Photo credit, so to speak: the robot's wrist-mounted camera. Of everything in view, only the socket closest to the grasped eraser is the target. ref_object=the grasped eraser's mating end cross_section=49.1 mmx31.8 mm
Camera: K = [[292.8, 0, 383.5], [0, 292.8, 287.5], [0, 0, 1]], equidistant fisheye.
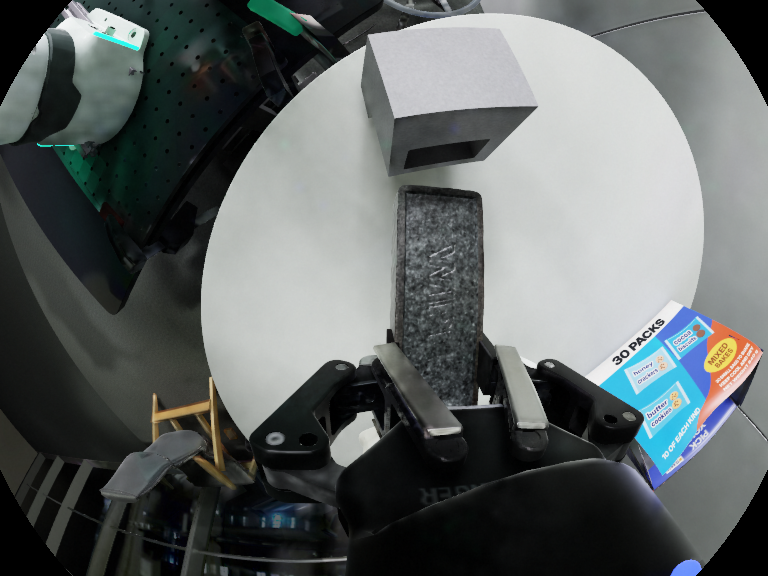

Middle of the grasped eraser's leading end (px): [435, 195]
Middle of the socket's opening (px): [445, 153]
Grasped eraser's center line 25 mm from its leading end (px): [435, 235]
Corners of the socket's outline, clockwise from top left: [408, 150], [491, 138], [474, 157], [403, 169]
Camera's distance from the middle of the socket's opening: 18.7 cm
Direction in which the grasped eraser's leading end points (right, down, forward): [0.02, -1.00, 0.04]
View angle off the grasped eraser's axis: 70°
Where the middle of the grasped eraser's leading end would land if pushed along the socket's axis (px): [424, 158]
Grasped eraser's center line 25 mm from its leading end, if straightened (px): [445, 235]
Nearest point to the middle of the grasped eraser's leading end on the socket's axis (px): [456, 191]

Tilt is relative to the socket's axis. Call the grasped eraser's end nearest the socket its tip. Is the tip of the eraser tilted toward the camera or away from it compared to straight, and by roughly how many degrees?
Away from the camera, 10°

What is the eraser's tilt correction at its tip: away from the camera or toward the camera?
The tip needs 10° toward the camera.

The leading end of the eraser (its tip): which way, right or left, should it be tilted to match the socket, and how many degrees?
Left, 12°

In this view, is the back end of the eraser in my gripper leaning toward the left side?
Yes

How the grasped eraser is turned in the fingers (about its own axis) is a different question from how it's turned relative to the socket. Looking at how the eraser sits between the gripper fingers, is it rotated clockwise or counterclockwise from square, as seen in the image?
Clockwise

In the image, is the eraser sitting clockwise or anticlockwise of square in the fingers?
clockwise

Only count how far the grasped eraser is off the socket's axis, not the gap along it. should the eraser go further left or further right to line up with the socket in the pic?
further right

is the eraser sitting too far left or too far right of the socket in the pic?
too far left

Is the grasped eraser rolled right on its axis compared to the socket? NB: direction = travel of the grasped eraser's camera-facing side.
Yes

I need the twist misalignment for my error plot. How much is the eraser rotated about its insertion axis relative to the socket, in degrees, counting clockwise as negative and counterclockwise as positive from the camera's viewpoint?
-3°

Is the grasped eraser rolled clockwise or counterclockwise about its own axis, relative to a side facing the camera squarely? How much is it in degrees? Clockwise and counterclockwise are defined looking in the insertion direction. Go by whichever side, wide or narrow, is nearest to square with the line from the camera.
14° clockwise
